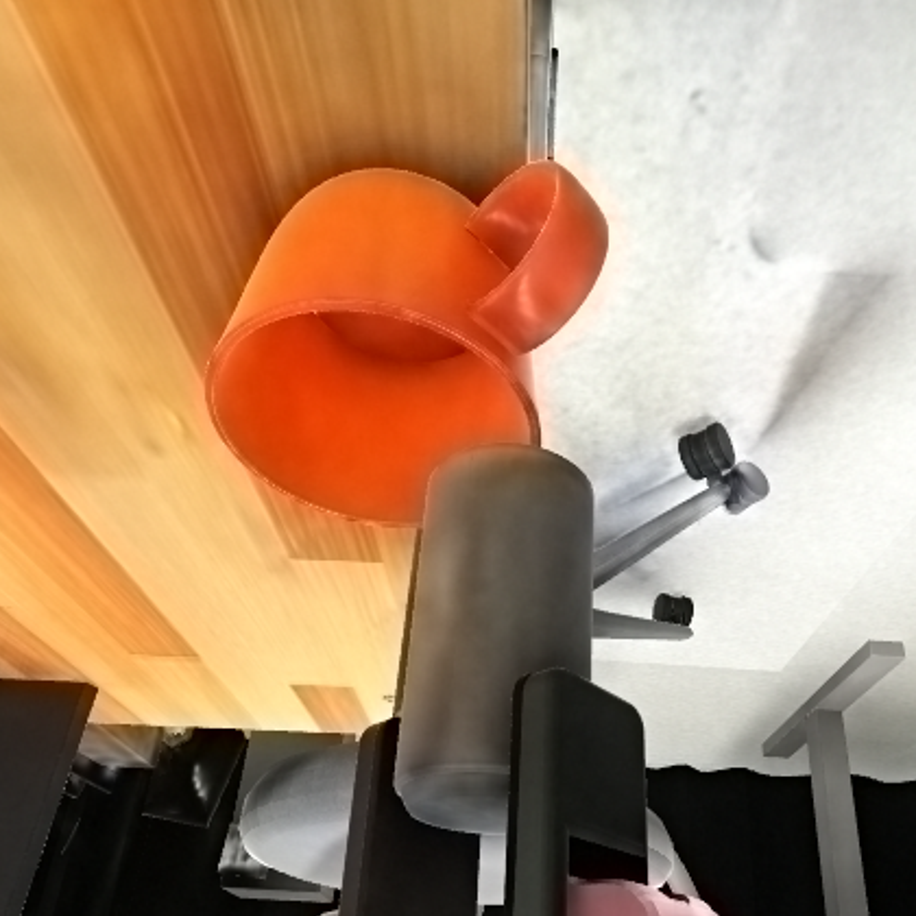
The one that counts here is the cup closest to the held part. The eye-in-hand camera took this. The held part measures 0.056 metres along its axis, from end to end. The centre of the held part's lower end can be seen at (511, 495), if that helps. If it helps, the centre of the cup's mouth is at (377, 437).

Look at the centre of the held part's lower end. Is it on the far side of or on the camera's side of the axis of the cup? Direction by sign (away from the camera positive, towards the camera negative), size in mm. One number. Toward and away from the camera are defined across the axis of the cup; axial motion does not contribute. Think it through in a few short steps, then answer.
Leading end at (511, 495), cup at (377, 437)
Gap along the axis ≈ 12.3 mm
Pushed straight in, it lands at (514, 437)
Its miss has a component of 19.3 px towards the camera
Scale that way ≈ 3.73 px/mm
Offset = 19.3 / 3.73 = 5.2 mm
Final answer: -5.2
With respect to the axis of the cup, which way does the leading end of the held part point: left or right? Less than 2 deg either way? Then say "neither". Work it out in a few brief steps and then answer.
Leading end at (511, 495)
50 mm back along its center line: (492, 782)
If it were straight, that would be at (492, 782)
The difference has a component of 0.3 px left
At about 6.97 px/mm, that's 0.3 / 6.97 = 0.0 mm
Its back end leans asin(0.0 / 50) = 0° that way
Final answer: neither
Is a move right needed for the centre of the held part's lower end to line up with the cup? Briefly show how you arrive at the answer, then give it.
Leading end at (511, 495), cup at (377, 437)
Gap along the axis ≈ 12.3 mm
Pushed straight in, it lands at (514, 437)
Its miss has a component of 136.9 px right
Scale that way ≈ 5.72 px/mm
Offset = 136.9 / 5.72 = 23.9 mm
Final answer: No
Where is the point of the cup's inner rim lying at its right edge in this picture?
(528, 459)
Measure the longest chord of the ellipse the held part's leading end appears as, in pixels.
167 px
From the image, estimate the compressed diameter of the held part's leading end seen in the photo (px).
101 px
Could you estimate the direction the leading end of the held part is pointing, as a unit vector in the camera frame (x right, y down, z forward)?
[0.04, -0.91, 0.42]
